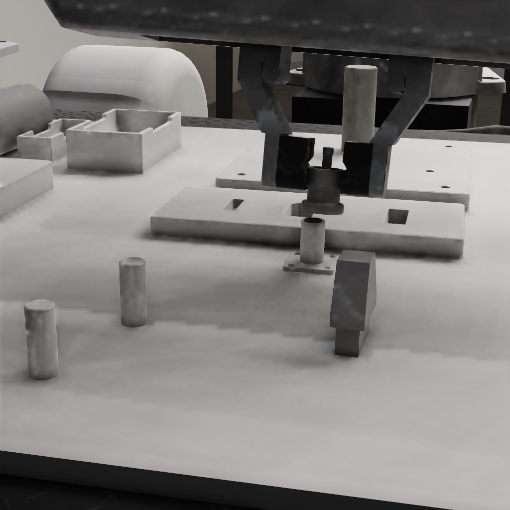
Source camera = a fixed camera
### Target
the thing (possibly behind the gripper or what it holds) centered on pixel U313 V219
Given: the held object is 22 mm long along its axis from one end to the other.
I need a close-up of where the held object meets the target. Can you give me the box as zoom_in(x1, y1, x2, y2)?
zoom_in(250, 130, 370, 250)
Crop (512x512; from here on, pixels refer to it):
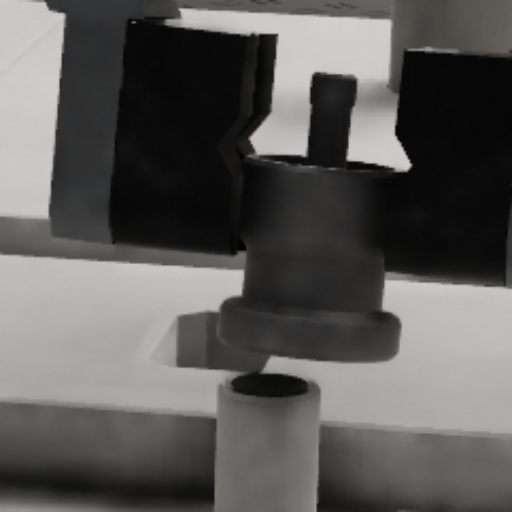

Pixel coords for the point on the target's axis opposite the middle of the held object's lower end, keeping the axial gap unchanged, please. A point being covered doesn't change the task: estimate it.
x=270, y=348

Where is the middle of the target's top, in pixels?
x=269, y=383

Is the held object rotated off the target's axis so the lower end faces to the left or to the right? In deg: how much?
left, 4 deg

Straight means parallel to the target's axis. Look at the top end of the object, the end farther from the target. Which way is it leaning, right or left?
Right

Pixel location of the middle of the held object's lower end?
x=307, y=349

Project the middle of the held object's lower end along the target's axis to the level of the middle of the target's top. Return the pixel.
x=305, y=384

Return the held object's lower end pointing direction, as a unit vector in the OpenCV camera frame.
[-0.09, 0.98, 0.17]

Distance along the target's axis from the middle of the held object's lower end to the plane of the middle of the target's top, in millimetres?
2.9 mm

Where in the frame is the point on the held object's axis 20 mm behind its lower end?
x=332, y=100

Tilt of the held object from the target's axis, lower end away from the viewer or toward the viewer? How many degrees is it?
toward, 9 deg

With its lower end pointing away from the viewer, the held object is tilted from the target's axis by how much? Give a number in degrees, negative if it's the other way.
-9

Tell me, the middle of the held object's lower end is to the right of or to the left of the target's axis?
right

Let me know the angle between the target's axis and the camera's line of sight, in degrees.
74 deg
